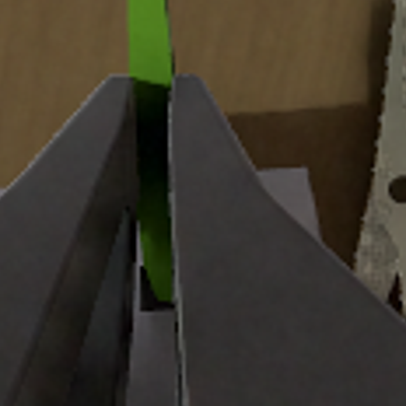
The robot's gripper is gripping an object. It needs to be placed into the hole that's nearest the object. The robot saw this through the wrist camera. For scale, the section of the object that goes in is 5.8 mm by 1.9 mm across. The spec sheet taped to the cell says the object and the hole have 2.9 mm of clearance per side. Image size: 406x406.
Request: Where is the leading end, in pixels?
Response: (166, 295)

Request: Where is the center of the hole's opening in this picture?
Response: (182, 285)

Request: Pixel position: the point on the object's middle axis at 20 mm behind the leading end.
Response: (156, 184)

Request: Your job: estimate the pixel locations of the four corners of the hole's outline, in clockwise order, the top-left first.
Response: (139, 265), (223, 260), (227, 306), (139, 312)

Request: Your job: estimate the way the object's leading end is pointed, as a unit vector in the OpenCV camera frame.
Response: [0.06, 0.84, 0.55]

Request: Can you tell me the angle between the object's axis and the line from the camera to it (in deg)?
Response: 39°

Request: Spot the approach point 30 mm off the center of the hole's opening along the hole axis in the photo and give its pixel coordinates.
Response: (166, 113)

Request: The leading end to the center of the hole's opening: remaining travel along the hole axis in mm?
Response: 2.1 mm

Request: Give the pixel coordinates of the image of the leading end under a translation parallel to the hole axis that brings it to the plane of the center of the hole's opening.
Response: (167, 306)

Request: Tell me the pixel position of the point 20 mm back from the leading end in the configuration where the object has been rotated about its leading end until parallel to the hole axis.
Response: (154, 182)

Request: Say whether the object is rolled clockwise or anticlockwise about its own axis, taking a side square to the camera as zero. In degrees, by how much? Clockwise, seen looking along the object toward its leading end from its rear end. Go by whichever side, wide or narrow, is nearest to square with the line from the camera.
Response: Clockwise, 13°

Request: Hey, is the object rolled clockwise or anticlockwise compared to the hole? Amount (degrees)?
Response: Clockwise, 10°

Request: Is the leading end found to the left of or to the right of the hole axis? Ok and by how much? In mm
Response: Left, 2.2 mm

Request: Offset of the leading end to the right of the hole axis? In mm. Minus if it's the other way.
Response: -2.2

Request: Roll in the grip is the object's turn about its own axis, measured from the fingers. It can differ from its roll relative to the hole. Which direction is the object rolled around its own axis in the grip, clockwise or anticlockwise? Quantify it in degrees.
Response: Clockwise, 7°

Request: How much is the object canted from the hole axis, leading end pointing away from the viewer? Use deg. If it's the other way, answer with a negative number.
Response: 1

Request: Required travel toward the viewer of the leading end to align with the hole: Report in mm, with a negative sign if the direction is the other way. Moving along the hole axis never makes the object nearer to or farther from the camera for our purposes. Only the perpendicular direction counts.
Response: -3.1

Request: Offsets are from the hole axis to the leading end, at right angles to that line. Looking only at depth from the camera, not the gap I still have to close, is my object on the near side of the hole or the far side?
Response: It's on the near side.
